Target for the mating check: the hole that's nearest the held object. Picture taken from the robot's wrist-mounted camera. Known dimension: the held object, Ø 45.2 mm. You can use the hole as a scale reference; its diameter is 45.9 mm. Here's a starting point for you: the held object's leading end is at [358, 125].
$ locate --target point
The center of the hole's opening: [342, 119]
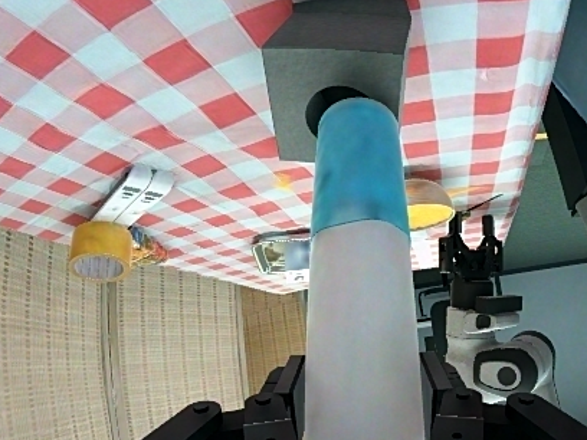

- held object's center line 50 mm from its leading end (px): [359, 189]
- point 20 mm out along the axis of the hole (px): [335, 138]
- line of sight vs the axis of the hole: 36°
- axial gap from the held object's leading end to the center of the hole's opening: 0.6 cm
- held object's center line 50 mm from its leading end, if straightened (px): [340, 183]
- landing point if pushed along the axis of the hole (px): [359, 120]
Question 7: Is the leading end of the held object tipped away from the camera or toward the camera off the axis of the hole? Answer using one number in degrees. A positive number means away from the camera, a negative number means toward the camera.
-1
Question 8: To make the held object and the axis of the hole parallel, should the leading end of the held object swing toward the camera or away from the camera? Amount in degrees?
away, 1°
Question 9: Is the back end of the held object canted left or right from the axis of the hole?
right
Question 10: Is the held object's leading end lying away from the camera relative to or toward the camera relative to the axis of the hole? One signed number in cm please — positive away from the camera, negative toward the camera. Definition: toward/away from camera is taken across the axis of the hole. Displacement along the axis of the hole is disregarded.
-0.3
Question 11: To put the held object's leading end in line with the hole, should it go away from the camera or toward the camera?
away
